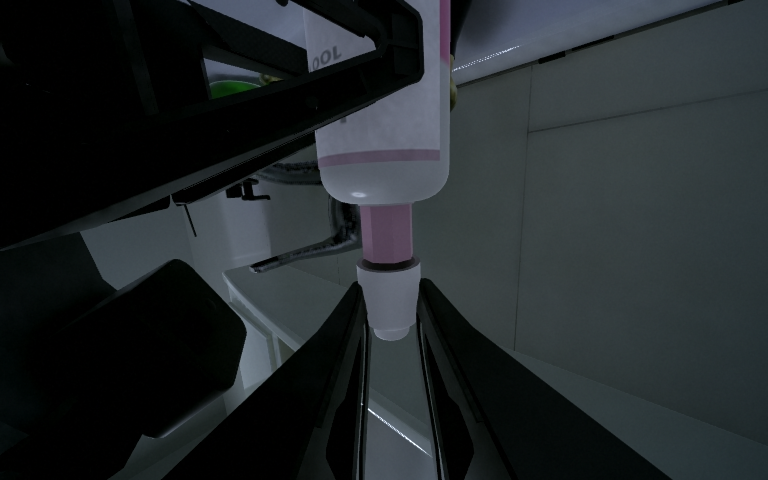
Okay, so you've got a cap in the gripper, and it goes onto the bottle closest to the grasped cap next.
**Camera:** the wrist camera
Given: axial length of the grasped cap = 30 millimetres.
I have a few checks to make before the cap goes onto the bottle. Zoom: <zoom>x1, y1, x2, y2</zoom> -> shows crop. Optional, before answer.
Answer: <zoom>340, 230, 470, 360</zoom>
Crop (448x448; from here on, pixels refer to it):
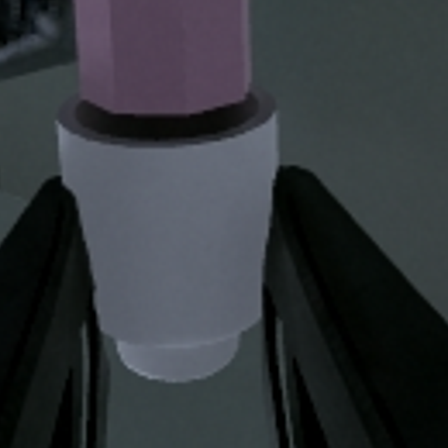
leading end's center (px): (166, 106)
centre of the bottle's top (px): (167, 90)
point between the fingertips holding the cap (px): (171, 221)
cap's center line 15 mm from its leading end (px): (172, 232)
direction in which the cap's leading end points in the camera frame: [-0.05, -0.97, -0.25]
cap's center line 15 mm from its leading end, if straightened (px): (172, 235)
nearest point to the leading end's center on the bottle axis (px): (168, 106)
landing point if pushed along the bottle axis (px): (165, 90)

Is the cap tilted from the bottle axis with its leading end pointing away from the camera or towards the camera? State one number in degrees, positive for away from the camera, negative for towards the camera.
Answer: -2

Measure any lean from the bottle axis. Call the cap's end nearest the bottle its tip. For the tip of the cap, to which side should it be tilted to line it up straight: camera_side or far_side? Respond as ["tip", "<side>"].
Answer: ["tip", "far_side"]

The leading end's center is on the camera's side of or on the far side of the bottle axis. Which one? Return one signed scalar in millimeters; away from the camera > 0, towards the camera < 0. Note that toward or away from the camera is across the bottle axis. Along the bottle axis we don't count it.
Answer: 0
